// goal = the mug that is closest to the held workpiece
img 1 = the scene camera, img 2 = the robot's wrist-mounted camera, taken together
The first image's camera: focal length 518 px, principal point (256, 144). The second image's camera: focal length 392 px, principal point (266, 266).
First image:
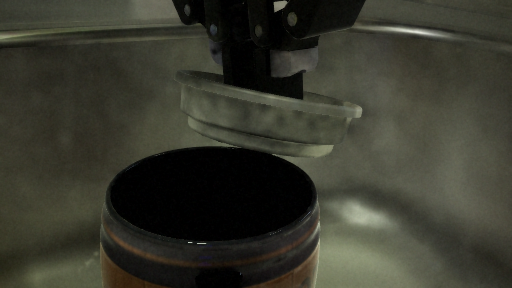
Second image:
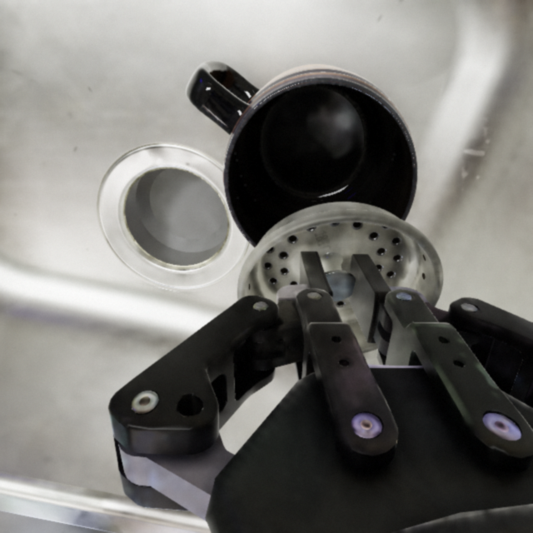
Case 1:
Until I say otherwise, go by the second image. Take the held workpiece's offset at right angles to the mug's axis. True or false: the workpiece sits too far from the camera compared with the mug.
True
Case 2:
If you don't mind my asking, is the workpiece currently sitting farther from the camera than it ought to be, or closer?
farther
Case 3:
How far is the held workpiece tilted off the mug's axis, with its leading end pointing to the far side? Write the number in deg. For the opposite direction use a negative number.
-15
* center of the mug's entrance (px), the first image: (213, 185)
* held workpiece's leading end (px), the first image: (258, 140)
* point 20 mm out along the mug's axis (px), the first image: (213, 140)
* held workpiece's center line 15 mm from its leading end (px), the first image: (265, 107)
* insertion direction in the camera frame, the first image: [-0.04, 0.93, 0.38]
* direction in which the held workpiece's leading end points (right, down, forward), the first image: [-0.20, 0.97, 0.16]
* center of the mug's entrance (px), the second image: (319, 186)
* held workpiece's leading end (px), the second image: (331, 260)
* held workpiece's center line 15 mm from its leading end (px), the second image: (335, 284)
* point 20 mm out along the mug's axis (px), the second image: (321, 201)
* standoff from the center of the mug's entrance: 10.2 mm
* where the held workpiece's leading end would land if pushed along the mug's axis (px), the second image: (329, 250)
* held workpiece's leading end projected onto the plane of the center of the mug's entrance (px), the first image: (257, 161)
